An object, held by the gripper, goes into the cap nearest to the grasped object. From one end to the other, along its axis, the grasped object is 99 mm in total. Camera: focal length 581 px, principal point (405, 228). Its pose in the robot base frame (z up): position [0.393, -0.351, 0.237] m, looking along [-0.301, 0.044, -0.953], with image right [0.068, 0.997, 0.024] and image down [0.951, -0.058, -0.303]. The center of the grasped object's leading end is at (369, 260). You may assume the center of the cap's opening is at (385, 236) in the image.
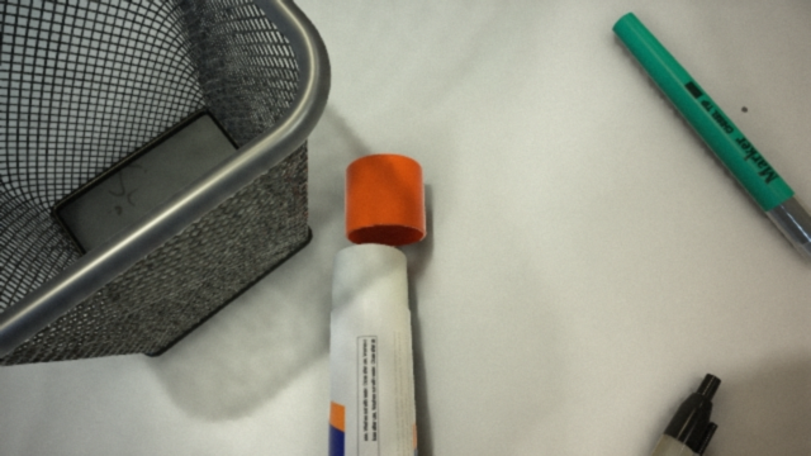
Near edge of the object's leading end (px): (368, 243)
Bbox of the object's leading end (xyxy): [333, 243, 406, 276]
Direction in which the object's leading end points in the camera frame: [-0.04, -0.87, 0.49]

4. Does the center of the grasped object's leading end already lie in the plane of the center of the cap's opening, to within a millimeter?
No
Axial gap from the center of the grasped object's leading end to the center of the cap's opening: 7.7 mm
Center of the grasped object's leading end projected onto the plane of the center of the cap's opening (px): (369, 239)

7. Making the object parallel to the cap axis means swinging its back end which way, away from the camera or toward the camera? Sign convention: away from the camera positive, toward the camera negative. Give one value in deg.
12

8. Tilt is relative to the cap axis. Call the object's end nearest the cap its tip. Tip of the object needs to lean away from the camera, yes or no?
No

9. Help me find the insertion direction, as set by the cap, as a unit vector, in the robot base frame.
[-1.00, 0.03, 0.00]

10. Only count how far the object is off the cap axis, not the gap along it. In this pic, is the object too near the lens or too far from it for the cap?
Too far

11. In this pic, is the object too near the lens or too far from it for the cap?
Too far

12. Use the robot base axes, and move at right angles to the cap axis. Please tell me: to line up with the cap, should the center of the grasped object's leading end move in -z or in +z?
+z

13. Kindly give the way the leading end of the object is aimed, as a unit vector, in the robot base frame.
[-0.98, 0.03, -0.21]

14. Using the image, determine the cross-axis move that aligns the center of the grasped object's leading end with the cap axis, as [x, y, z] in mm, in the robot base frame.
[0.2, 5.6, 2.8]
